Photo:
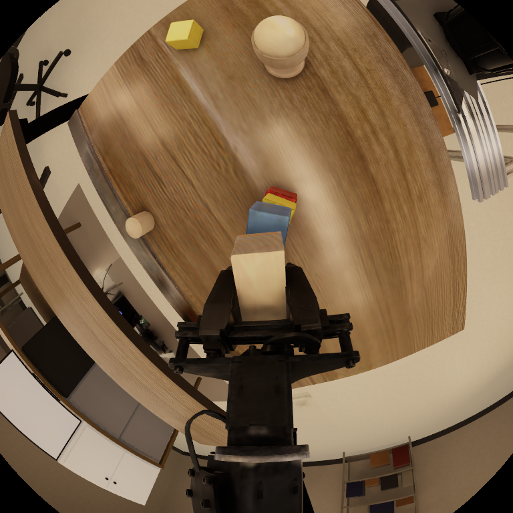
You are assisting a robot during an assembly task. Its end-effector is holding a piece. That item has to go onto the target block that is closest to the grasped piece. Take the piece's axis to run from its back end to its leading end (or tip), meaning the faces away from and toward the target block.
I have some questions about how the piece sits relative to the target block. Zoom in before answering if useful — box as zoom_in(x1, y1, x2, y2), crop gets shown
zoom_in(170, 150, 350, 330)
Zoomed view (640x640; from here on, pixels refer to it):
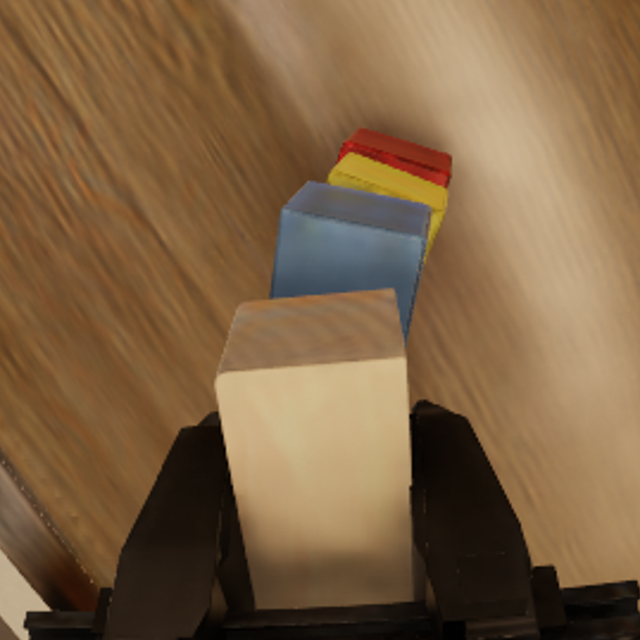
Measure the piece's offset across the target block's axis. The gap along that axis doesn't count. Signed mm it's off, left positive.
-4.9 mm
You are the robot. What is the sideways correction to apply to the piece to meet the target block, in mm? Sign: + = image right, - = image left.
-4.9 mm
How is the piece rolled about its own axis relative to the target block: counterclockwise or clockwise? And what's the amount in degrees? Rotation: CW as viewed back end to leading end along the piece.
13.8 degrees counterclockwise
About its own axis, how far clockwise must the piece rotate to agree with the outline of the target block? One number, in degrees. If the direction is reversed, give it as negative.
13.8
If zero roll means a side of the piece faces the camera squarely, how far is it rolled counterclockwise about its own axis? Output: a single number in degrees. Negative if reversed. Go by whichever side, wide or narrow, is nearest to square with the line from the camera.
7.1
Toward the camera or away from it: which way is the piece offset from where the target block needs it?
Away
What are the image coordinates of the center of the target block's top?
(331, 357)
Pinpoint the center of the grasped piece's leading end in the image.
(328, 436)
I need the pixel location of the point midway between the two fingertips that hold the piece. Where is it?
(327, 451)
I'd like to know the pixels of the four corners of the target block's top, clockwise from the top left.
(278, 207), (430, 236), (376, 488), (246, 460)
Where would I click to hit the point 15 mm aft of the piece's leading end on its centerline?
(326, 479)
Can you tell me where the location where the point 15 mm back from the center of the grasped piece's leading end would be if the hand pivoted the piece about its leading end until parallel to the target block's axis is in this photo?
(315, 476)
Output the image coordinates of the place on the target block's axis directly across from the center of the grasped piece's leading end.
(317, 393)
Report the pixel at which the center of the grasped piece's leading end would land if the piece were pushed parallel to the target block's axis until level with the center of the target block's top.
(341, 397)
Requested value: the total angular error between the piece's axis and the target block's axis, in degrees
8.0
